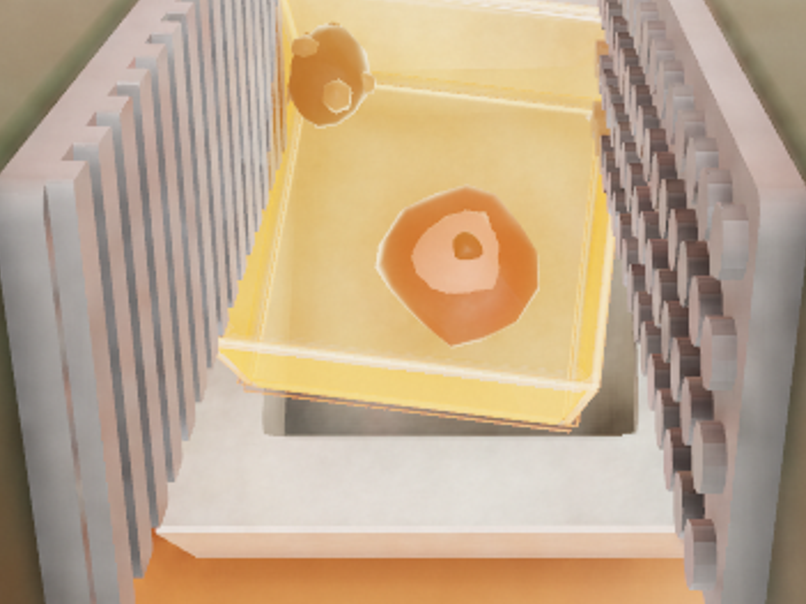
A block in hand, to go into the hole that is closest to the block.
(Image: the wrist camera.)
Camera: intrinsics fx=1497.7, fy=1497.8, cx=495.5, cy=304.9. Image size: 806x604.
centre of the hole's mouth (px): (452, 245)
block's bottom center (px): (432, 244)
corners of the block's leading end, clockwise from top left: (298, 67), (612, 105), (576, 436), (237, 393)
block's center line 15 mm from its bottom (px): (428, 172)
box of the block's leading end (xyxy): [237, 67, 612, 436]
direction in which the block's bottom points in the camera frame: [-0.02, 0.33, 0.94]
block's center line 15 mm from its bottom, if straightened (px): (413, 176)
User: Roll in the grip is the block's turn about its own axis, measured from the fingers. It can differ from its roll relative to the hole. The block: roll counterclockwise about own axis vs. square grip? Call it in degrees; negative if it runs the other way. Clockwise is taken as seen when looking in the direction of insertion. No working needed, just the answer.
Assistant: -7
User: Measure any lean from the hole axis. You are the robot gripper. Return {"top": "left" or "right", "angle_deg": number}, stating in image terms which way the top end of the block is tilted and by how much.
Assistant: {"top": "right", "angle_deg": 4}
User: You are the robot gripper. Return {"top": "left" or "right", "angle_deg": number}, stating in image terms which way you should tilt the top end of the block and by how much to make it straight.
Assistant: {"top": "left", "angle_deg": 4}
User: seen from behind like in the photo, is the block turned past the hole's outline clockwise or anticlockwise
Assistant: clockwise
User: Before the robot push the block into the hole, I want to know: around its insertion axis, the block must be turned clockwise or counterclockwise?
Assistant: Counterclockwise
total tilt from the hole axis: 4°
